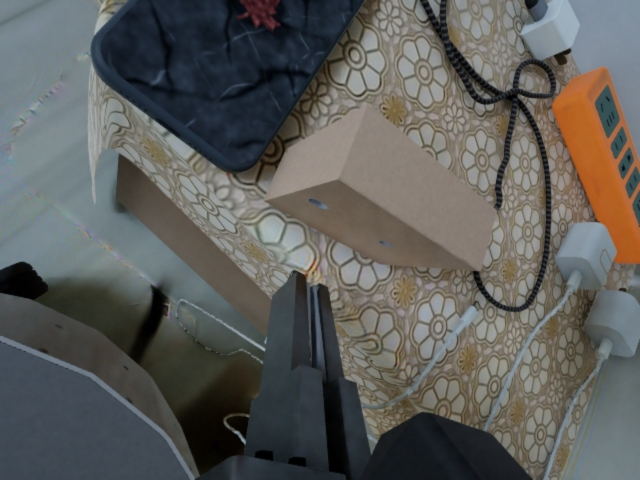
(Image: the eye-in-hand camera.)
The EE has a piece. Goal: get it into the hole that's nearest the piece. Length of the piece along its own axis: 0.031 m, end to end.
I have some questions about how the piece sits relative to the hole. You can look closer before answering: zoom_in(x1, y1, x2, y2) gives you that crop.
zoom_in(250, 160, 380, 290)
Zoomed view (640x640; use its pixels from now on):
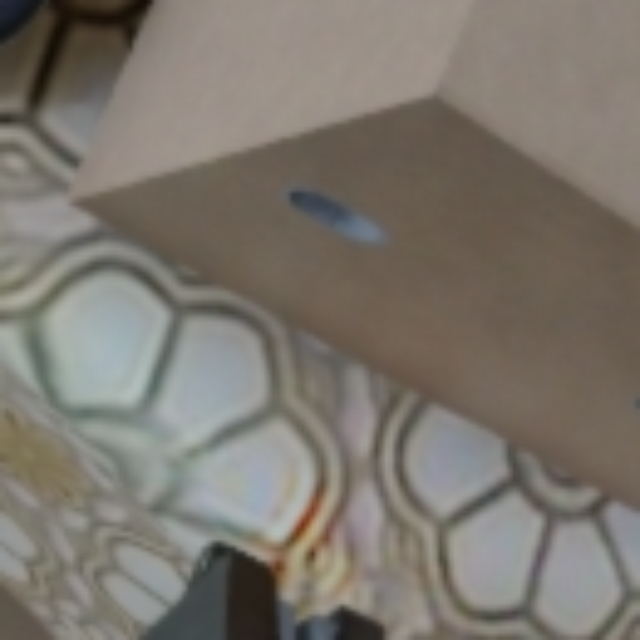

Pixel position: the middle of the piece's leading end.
(243, 552)

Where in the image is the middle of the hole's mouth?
(335, 215)

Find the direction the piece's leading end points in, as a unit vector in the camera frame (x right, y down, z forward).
[0.37, -0.90, 0.23]

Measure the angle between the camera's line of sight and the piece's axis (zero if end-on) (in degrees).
83

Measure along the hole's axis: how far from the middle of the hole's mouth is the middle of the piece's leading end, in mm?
28.3 mm

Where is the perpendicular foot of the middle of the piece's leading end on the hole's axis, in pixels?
(208, 530)

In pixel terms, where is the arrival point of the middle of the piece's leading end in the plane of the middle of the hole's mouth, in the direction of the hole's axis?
(364, 247)

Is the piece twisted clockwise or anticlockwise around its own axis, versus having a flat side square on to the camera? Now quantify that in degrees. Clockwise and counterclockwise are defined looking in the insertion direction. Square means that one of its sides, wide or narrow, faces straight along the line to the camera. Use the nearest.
27 degrees clockwise

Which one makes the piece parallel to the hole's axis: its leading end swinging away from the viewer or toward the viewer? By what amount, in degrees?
0 degrees

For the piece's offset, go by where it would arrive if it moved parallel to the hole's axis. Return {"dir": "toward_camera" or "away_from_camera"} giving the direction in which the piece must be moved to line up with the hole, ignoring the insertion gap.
{"dir": "toward_camera"}

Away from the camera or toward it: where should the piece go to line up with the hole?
Toward it

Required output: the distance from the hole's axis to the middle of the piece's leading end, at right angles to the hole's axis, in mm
6.0
